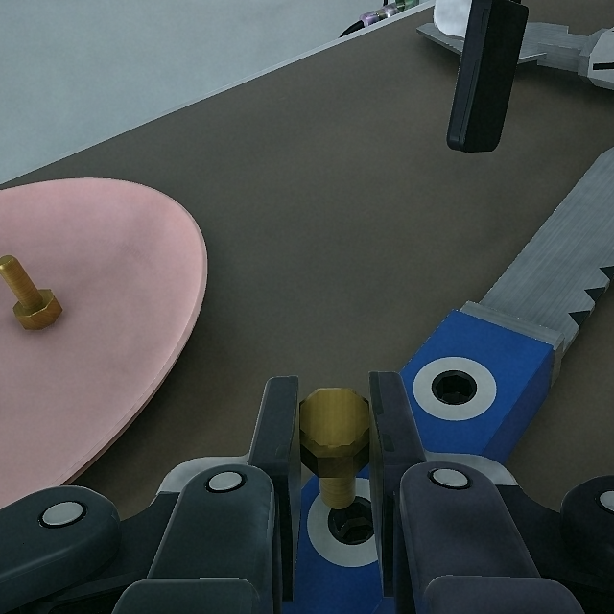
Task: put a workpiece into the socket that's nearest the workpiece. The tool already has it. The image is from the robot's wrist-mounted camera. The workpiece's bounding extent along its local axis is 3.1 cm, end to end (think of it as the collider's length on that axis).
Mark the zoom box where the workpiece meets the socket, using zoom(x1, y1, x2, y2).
zoom(270, 440, 420, 590)
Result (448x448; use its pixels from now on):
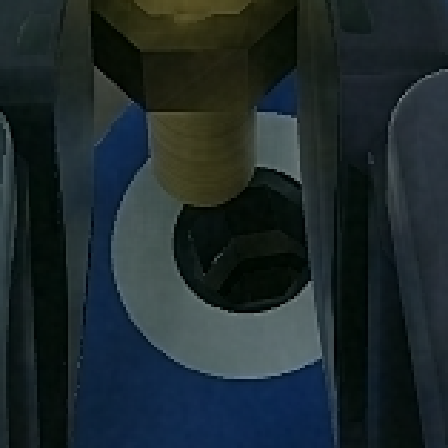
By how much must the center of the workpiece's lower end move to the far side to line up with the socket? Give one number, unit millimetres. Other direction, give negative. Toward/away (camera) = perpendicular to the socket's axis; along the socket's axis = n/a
-4.9
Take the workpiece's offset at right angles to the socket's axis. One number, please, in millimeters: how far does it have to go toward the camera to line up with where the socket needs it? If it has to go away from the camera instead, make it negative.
+4.9 mm
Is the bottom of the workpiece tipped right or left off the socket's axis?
Left
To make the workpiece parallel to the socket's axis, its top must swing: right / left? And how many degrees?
Left, 7 deg
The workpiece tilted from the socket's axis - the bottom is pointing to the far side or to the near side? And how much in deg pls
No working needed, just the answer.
Far side, 3 deg
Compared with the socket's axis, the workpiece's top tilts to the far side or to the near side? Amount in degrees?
Near side, 3 deg
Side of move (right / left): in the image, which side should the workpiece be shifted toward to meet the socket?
Right
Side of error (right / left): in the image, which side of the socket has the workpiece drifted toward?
Left
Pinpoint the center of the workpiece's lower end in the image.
x=204, y=169
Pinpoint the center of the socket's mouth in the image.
x=247, y=237
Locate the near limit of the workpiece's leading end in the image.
x=217, y=214
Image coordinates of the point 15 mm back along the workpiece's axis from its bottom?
x=199, y=62
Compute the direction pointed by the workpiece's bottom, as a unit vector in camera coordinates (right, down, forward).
[0.06, 0.73, 0.69]
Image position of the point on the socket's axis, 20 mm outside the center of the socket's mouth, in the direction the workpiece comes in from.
x=205, y=94
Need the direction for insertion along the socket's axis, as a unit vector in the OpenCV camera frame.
[0.19, 0.72, 0.66]
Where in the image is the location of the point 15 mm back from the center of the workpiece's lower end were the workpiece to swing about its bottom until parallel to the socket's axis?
x=170, y=61
